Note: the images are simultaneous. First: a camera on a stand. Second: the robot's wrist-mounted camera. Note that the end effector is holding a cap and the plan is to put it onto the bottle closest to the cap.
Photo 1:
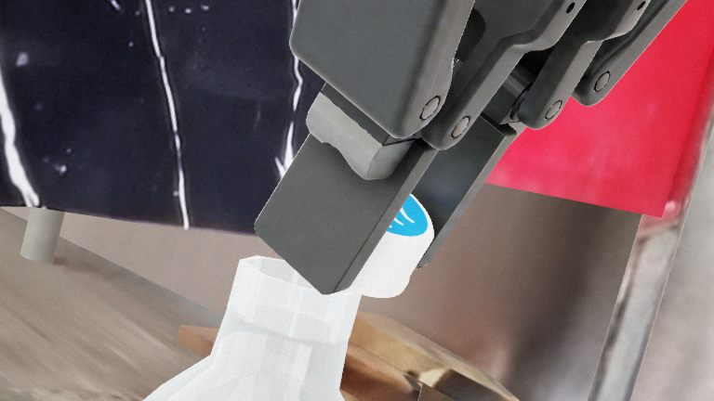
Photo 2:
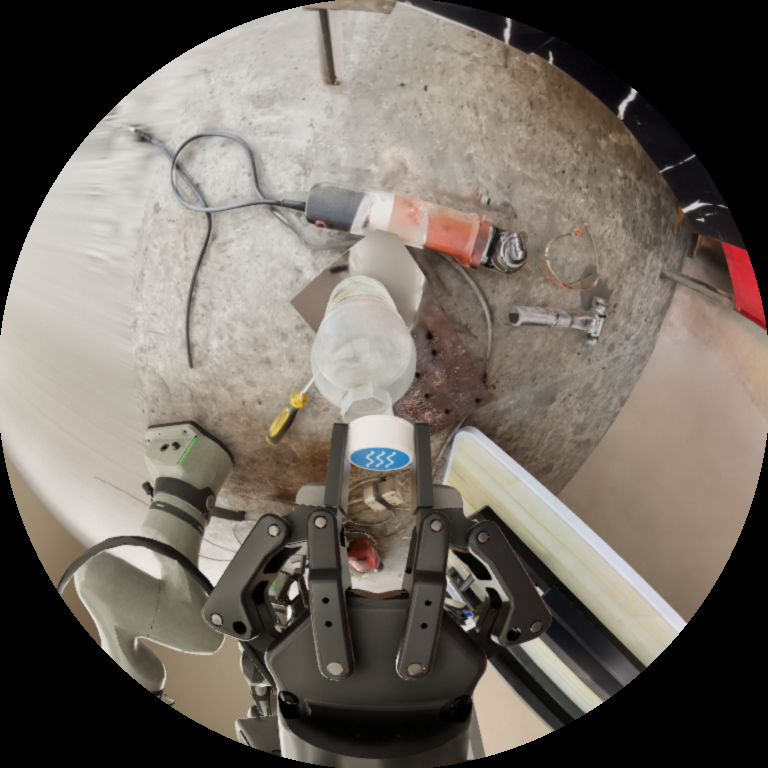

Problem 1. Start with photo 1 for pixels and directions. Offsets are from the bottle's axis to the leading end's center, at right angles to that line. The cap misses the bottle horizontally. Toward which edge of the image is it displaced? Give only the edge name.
right

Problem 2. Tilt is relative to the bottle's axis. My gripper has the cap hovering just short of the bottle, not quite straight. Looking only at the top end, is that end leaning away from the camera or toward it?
Toward the camera.

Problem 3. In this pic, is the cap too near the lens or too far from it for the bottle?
Too far

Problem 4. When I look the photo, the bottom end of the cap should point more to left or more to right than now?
right

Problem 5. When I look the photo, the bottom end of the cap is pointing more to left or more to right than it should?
left

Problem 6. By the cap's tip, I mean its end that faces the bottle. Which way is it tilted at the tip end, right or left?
left
